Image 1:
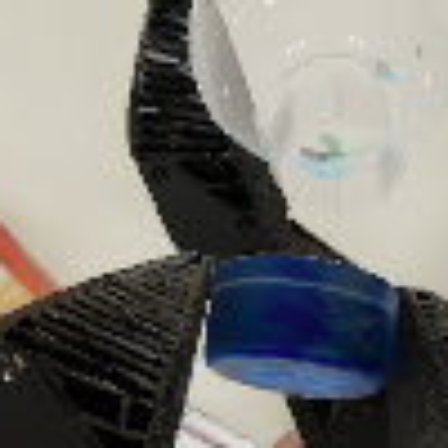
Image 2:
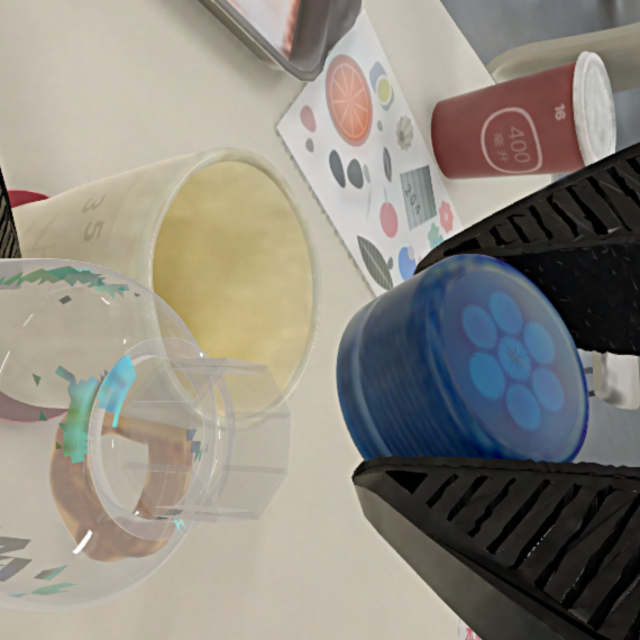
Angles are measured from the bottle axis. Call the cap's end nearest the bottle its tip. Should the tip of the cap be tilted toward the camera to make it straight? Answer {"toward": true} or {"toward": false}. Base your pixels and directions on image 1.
{"toward": false}
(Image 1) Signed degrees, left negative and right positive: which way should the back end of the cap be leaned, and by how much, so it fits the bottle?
+10°
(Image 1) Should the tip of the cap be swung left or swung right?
It should be swung left.
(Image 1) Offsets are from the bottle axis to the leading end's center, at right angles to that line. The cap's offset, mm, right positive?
-7 mm
